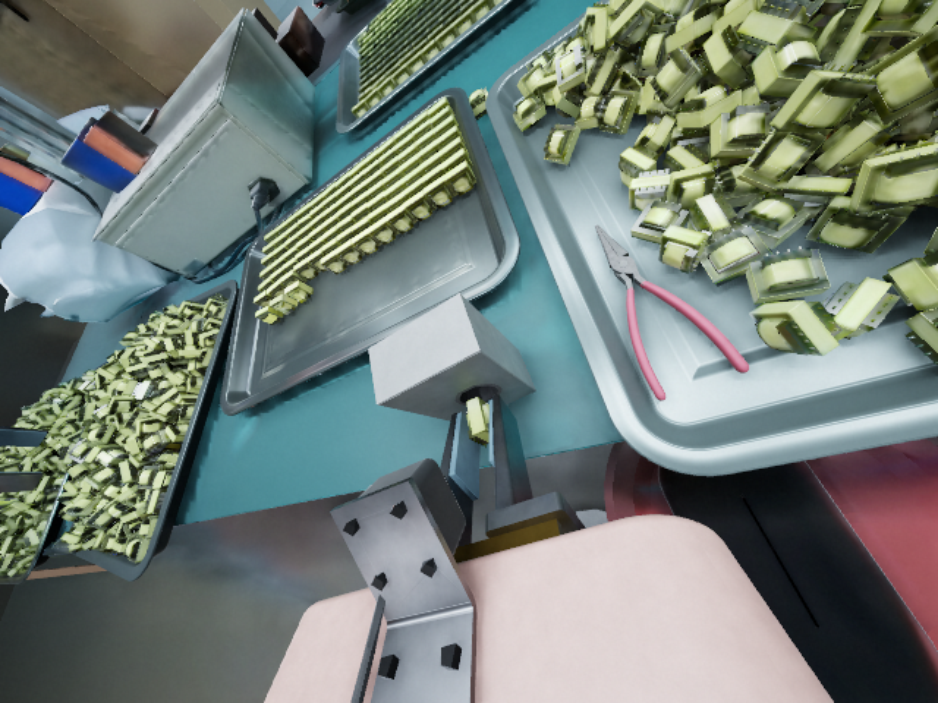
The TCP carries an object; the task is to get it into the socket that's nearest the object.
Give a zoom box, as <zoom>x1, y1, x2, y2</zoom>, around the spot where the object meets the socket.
<zoom>370, 360, 520, 510</zoom>
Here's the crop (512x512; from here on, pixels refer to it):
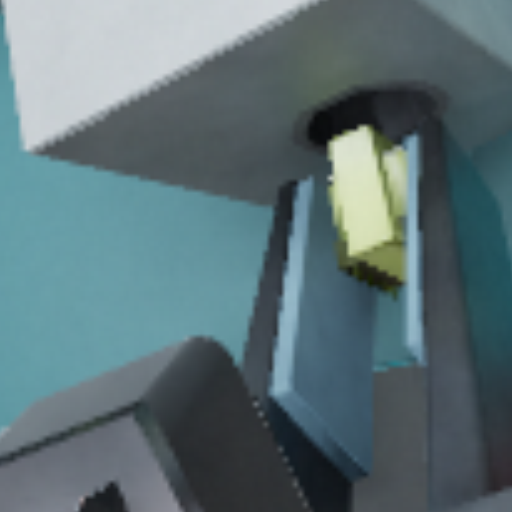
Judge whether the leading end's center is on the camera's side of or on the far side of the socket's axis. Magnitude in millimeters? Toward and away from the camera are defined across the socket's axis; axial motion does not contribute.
Unclear from this view: probably between 3.0 mm to the camera's side and 9.0 mm to the far side. I'd look again from closer, or from another side.
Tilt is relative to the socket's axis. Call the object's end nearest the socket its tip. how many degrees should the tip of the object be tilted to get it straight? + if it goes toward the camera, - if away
+9°
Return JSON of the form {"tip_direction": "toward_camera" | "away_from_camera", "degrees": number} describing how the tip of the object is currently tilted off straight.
{"tip_direction": "away_from_camera", "degrees": 9}
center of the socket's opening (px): [372, 119]
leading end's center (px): [382, 156]
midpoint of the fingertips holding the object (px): [389, 197]
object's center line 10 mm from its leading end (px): [394, 208]
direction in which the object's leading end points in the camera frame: [-0.17, -0.78, 0.60]
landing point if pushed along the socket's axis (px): [372, 125]
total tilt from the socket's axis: 11°
